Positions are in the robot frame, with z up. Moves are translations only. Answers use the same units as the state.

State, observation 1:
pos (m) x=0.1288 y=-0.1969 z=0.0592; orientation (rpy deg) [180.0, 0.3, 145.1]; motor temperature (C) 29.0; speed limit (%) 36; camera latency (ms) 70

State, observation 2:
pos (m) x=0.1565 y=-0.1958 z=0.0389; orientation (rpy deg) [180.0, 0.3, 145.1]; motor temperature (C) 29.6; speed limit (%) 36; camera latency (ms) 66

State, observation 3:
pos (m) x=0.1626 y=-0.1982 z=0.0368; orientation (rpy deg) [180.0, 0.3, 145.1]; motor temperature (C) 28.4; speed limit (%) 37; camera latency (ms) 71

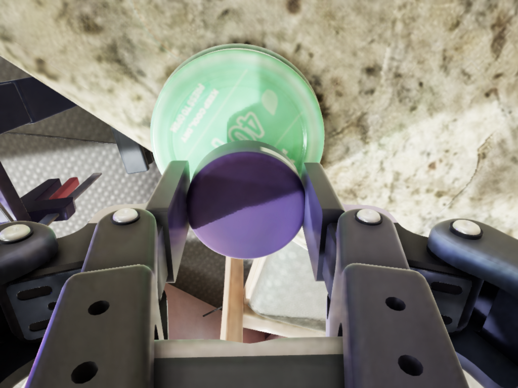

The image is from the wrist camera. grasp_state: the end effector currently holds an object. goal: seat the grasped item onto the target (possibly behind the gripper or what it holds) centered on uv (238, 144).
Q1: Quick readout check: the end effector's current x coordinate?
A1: 0.1626

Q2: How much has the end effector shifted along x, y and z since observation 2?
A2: x=0.0061 y=-0.0024 z=-0.0021

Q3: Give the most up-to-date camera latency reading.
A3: 71 ms

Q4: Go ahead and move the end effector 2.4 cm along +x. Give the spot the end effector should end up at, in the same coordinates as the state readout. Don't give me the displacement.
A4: x=0.1866 y=-0.1982 z=0.0368
